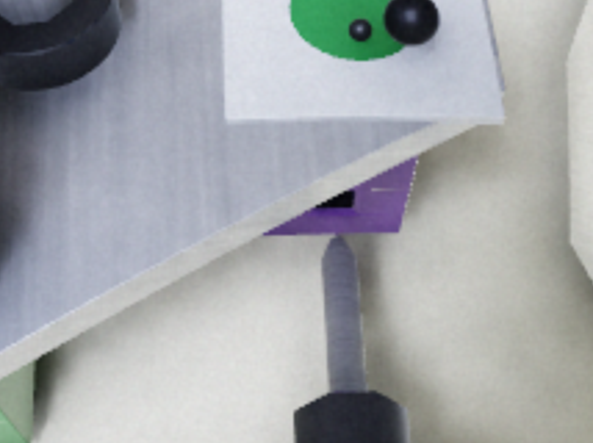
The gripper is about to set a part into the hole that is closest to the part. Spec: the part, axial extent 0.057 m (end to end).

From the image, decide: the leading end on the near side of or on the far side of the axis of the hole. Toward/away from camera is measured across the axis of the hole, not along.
near side
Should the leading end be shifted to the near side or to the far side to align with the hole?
far side
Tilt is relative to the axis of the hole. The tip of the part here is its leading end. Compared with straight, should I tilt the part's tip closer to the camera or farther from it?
Closer to the camera.
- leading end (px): [337, 239]
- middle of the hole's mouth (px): [334, 202]
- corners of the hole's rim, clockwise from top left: [313, 192], [355, 190], [353, 211], [313, 213]
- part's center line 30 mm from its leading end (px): [350, 424]
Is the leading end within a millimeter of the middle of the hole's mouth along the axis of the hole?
no
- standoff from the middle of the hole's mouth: 8 mm
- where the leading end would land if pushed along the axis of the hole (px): [333, 188]
